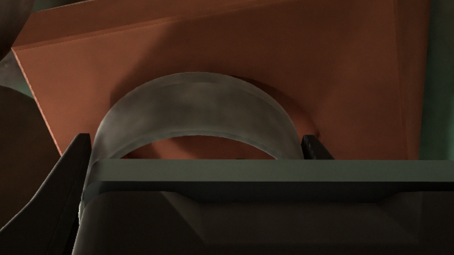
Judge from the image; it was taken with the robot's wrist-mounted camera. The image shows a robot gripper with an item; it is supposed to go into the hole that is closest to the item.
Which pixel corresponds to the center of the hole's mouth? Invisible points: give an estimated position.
[217, 165]
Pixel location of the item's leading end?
[197, 160]
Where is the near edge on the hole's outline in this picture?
[223, 74]
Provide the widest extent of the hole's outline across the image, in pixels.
214 px
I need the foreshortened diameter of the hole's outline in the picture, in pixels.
165 px
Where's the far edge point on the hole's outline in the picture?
[212, 239]
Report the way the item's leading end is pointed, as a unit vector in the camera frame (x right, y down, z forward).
[-0.02, -0.54, 0.84]
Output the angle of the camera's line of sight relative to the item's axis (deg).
38°
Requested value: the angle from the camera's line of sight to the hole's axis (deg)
40°
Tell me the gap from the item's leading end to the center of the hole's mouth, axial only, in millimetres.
5.7 mm
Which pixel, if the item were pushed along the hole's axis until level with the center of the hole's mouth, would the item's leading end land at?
[198, 147]
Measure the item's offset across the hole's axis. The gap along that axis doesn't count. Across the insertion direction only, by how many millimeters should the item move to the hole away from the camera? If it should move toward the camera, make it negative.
+6.1 mm
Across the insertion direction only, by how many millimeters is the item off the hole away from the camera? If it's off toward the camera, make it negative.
-6.1 mm
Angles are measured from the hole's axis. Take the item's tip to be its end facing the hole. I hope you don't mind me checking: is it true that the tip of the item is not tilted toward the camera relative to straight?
Yes
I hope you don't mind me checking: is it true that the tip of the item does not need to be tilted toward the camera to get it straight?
No
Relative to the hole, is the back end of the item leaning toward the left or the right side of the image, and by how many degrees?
Toward the right side, 3 degrees
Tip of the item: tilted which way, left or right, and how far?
3° to the left
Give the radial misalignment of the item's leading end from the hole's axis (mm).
8.4 mm
